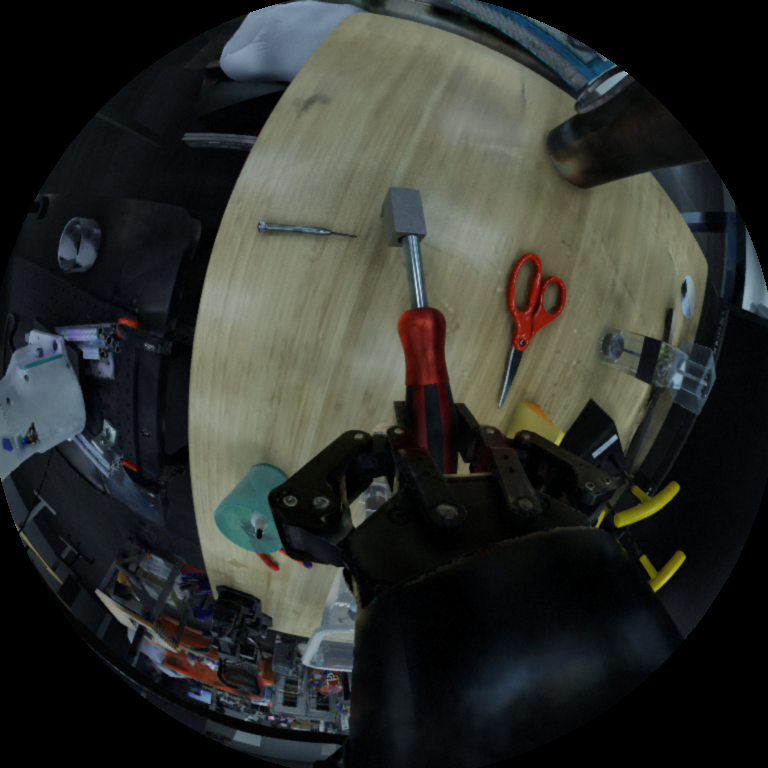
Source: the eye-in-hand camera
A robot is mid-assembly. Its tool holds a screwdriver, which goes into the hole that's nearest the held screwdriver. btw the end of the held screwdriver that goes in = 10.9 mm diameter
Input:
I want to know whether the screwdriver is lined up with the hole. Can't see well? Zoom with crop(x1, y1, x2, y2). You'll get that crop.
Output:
crop(370, 210, 470, 310)
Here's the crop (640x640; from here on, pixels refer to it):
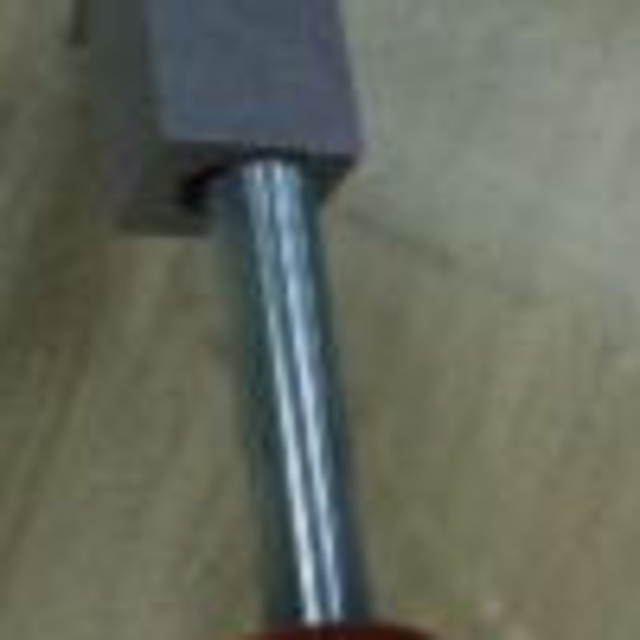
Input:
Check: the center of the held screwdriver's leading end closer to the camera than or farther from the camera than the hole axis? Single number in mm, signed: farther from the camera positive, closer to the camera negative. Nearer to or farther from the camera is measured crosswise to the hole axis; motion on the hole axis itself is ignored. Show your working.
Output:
Leading end at (258, 184), hole at (230, 190)
Gap along the axis ≈ 3.4 mm
Pushed straight in, it lands at (255, 156)
Its miss has a component of 31.8 px closer to the camera
Scale that way ≈ 4.64 px/mm
Offset = 31.8 / 4.64 = 6.9 mm
=> -6.9
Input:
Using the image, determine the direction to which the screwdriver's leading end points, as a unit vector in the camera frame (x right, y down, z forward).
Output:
[-0.09, -0.99, -0.04]
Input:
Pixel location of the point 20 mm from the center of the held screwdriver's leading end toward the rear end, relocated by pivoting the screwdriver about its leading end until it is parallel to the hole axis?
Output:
(280, 359)
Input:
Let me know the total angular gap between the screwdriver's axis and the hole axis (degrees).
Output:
2
